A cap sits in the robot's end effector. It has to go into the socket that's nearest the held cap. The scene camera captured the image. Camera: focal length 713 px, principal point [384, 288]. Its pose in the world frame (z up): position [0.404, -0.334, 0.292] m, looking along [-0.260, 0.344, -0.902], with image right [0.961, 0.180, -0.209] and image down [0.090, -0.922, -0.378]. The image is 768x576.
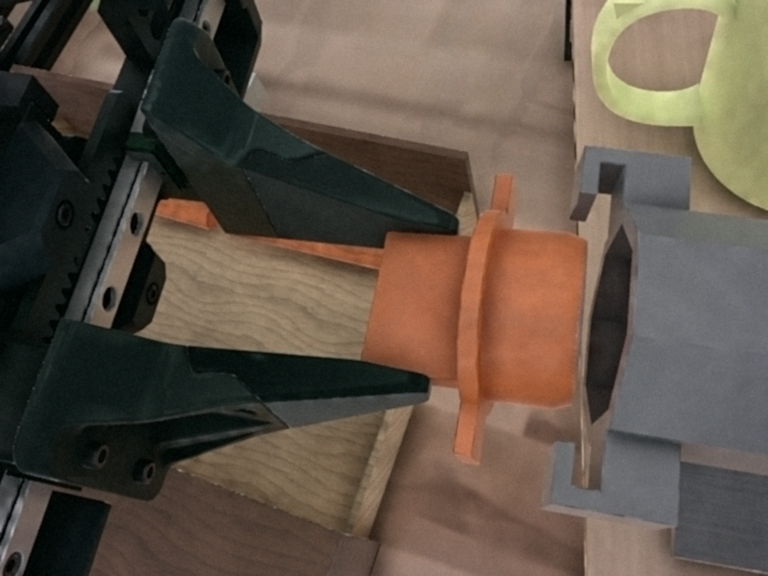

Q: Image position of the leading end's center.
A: [580, 322]
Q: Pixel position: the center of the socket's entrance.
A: [606, 325]
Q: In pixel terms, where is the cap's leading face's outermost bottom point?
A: [572, 407]
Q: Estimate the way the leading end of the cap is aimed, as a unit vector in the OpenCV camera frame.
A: [0.95, 0.08, -0.30]
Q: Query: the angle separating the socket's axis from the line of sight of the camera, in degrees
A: 80.0°
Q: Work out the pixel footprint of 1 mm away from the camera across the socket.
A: 0.9
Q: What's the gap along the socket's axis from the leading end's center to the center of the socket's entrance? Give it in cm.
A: 0.5 cm
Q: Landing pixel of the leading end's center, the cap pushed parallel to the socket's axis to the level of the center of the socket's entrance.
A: [604, 325]
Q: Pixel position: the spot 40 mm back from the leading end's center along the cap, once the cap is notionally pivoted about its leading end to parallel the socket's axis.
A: [397, 295]
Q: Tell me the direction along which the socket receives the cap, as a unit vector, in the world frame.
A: [0.99, 0.00, -0.14]
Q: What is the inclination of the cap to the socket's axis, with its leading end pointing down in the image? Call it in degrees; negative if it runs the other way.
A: -3.0
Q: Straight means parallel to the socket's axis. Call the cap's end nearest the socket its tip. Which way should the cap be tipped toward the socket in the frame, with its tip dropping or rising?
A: dropping
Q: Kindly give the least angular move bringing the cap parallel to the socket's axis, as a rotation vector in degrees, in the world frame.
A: [0, 10, 1]
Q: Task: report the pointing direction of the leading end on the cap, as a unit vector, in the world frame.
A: [1.00, -0.01, 0.04]
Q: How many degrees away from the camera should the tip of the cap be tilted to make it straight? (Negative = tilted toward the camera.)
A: 9.9°
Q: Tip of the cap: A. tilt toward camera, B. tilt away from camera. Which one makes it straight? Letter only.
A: B
